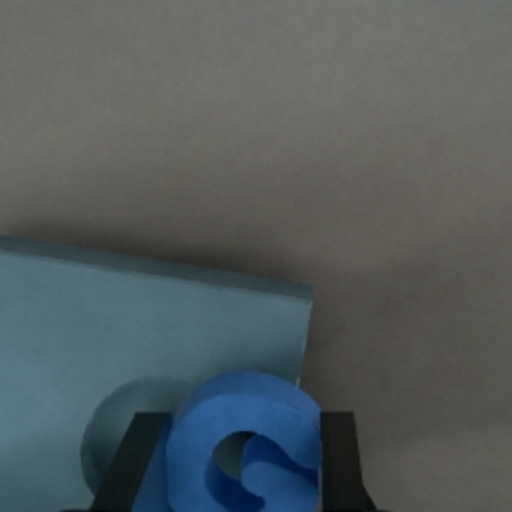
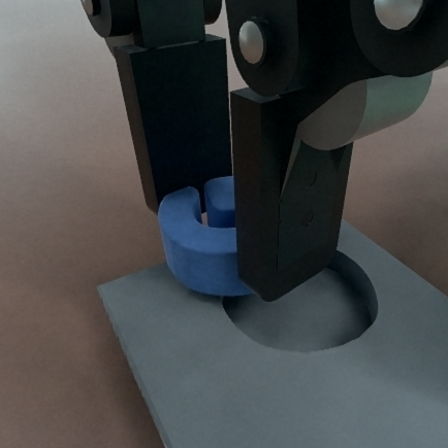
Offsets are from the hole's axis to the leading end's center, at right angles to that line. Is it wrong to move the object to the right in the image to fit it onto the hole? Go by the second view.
No
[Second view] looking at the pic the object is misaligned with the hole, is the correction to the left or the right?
to the right
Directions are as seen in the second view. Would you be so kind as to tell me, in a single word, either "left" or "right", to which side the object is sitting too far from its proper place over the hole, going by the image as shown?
left
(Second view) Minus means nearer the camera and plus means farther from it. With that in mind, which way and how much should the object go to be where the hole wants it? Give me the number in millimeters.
-10.7 mm
